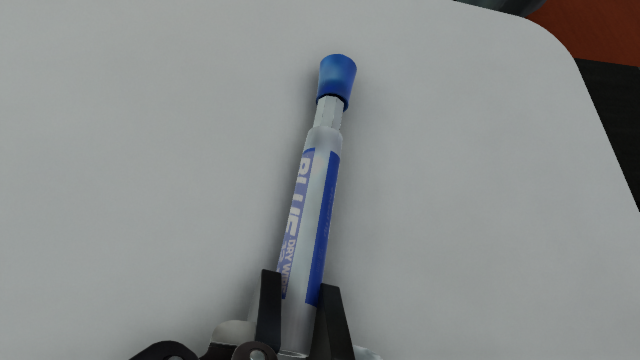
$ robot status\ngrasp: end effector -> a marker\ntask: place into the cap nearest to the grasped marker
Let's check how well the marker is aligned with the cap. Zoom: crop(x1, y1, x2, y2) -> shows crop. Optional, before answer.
crop(270, 80, 380, 190)
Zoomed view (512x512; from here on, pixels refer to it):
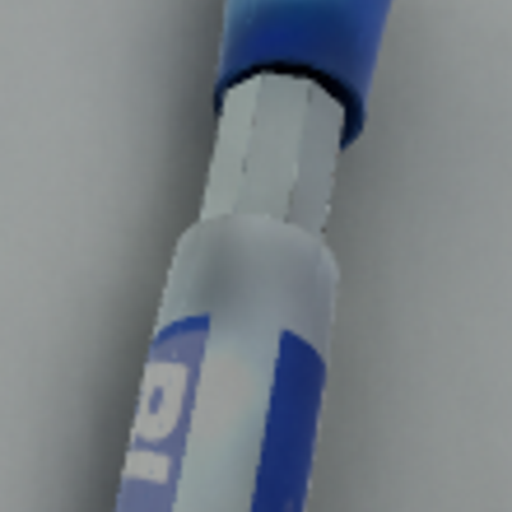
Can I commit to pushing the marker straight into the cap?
Yes. It's lined up and straight, so guide it straight in.
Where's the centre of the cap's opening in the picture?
(288, 110)
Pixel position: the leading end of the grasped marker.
(284, 115)
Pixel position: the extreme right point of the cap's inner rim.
(358, 122)
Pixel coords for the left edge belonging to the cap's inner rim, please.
(219, 97)
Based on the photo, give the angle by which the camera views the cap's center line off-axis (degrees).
50
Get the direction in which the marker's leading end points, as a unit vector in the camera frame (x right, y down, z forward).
[0.16, -0.86, 0.49]
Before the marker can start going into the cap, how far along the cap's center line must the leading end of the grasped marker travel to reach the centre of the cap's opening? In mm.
0.7 mm
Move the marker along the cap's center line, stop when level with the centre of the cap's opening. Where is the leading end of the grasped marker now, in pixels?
(284, 110)
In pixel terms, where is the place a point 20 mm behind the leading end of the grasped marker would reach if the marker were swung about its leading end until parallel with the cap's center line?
(256, 273)
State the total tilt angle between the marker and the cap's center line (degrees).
1
